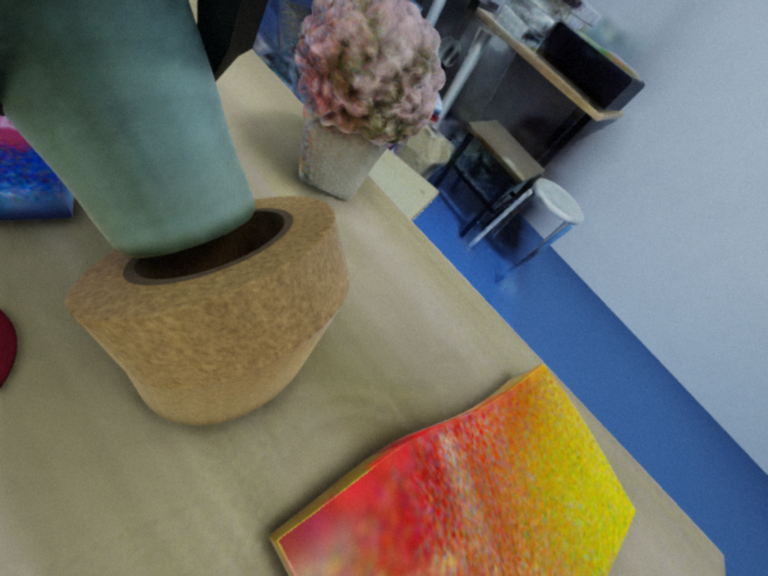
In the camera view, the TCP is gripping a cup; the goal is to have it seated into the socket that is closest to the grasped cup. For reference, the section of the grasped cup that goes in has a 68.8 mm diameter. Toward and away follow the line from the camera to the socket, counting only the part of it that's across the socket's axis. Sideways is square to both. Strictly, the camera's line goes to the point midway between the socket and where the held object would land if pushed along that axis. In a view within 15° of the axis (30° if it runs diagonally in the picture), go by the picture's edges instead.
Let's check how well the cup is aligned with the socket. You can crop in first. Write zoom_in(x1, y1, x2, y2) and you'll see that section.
zoom_in(0, 0, 370, 370)
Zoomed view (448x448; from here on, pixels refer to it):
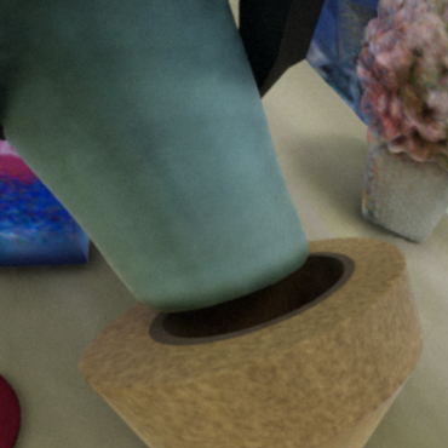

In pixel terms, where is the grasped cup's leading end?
(236, 279)

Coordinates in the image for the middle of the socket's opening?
(259, 289)

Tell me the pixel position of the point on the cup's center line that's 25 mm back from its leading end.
(204, 220)

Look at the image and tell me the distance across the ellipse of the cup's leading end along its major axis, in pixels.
165

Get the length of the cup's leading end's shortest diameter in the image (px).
35

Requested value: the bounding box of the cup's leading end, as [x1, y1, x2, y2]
[152, 252, 309, 314]

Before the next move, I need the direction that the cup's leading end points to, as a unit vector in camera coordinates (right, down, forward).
[0.18, 0.83, 0.52]

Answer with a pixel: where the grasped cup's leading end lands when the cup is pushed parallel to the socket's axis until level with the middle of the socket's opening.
(239, 284)

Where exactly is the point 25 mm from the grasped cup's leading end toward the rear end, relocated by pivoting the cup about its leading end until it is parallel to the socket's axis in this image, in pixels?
(204, 220)

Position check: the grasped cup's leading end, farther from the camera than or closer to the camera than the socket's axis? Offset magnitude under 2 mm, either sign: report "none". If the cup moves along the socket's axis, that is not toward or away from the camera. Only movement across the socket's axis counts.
Farther

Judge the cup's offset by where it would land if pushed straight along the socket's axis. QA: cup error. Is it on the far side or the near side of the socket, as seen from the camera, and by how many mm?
Far side, 16 mm

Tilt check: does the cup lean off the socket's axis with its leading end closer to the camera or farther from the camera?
Closer

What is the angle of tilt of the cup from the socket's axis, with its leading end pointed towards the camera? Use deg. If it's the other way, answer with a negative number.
+3
